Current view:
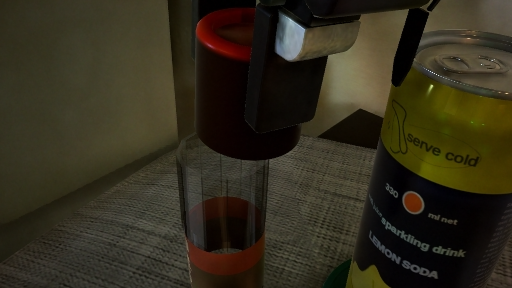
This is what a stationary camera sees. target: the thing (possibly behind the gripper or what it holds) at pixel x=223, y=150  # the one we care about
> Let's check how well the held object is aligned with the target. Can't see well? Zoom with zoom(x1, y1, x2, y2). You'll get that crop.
zoom(100, 0, 350, 250)
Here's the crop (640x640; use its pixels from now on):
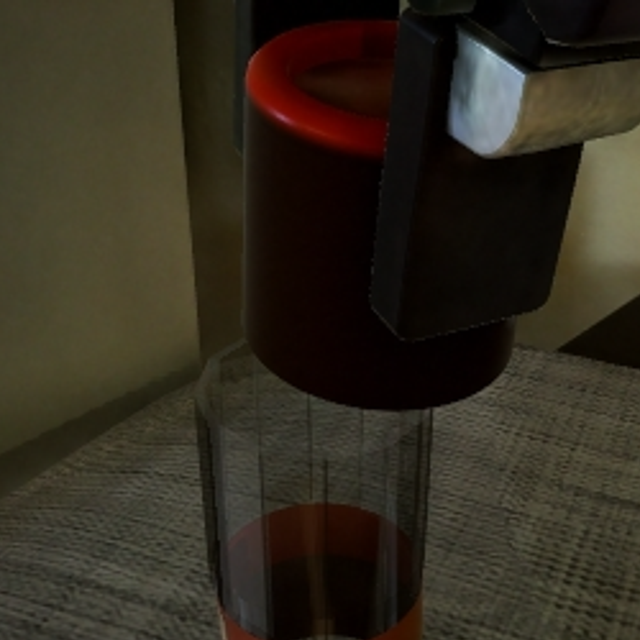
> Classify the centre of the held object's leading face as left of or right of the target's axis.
right
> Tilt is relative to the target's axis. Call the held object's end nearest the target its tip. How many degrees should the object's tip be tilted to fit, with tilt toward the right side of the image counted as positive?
4°
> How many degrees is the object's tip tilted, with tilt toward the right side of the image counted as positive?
-4°
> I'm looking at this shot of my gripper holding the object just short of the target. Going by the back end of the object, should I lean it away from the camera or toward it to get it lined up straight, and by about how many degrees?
Away from the camera, 3°
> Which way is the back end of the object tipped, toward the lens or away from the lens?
Toward the lens
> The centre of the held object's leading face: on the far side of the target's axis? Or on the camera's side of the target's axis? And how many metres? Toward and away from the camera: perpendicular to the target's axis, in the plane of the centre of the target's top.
far side, 0.0092 m
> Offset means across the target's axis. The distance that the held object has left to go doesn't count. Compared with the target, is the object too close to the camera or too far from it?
Too far
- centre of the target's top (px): [316, 385]
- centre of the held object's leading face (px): [379, 326]
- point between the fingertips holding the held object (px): [376, 233]
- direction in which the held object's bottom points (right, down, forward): [-0.11, 0.79, 0.60]
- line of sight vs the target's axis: 55°
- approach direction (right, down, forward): [-0.03, 0.83, 0.56]
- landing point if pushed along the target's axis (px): [378, 349]
